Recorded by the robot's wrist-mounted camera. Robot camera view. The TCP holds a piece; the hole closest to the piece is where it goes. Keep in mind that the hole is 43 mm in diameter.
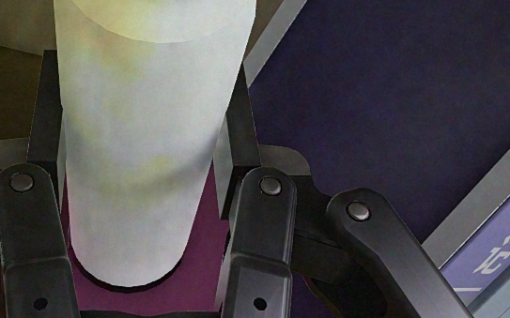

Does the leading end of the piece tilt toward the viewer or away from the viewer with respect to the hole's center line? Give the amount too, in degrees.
toward, 1°
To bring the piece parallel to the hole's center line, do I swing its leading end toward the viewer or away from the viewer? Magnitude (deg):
away, 1°
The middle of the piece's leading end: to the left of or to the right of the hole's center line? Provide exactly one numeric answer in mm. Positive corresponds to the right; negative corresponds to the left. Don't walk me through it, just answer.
+0.2
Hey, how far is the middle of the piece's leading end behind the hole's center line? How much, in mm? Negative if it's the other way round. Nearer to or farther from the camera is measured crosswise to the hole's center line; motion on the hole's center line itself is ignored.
+0.8
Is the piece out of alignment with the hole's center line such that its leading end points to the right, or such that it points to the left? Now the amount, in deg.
right, 1°
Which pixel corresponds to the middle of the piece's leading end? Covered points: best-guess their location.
(129, 229)
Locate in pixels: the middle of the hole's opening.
(128, 233)
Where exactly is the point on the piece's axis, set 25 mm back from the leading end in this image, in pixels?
(133, 199)
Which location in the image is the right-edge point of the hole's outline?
(188, 243)
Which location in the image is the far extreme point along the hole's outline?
(138, 178)
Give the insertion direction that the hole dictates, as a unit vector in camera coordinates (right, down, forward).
[-0.12, 0.56, 0.82]
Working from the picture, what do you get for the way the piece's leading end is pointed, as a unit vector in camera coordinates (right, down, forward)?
[-0.10, 0.58, 0.81]
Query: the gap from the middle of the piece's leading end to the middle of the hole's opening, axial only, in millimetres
1.7 mm
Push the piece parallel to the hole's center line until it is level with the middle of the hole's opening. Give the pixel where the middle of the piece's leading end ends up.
(129, 231)
